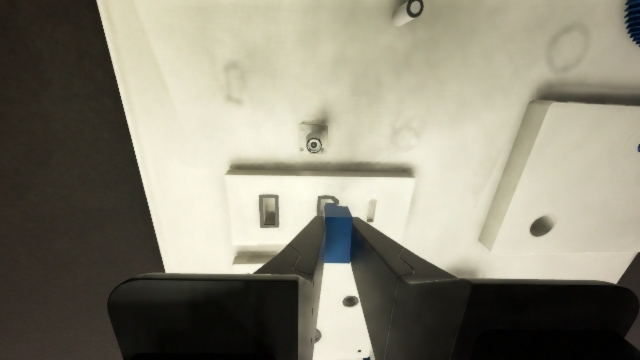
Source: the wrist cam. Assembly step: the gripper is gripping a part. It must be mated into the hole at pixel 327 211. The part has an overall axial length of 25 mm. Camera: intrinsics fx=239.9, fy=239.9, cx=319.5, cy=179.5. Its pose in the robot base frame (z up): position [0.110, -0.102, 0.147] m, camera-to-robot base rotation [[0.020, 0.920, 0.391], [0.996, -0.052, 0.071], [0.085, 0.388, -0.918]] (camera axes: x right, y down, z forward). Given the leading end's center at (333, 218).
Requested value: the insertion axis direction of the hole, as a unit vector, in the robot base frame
[0.00, 0.00, -1.00]
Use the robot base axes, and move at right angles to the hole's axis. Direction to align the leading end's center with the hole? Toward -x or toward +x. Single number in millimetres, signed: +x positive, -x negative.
10.8
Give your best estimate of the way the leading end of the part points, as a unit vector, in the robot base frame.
[0.19, 0.06, -0.98]
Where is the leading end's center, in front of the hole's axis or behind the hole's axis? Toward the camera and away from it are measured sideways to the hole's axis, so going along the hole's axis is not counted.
in front
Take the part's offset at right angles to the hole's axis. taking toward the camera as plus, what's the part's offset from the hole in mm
+10.5 mm
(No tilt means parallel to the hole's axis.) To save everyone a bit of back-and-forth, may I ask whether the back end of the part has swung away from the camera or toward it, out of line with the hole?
Toward
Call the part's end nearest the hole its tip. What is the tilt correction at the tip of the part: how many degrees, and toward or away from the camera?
11.6° toward the camera
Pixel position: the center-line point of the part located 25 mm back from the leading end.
(337, 240)
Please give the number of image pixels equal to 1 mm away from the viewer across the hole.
1.3
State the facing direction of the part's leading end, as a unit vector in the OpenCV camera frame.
[-0.02, -0.21, 0.98]
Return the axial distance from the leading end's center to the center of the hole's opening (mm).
25.6 mm
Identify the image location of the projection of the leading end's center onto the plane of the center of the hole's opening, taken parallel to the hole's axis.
(327, 196)
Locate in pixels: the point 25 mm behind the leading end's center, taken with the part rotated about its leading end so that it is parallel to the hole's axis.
(341, 250)
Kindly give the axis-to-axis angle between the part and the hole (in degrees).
11.6°
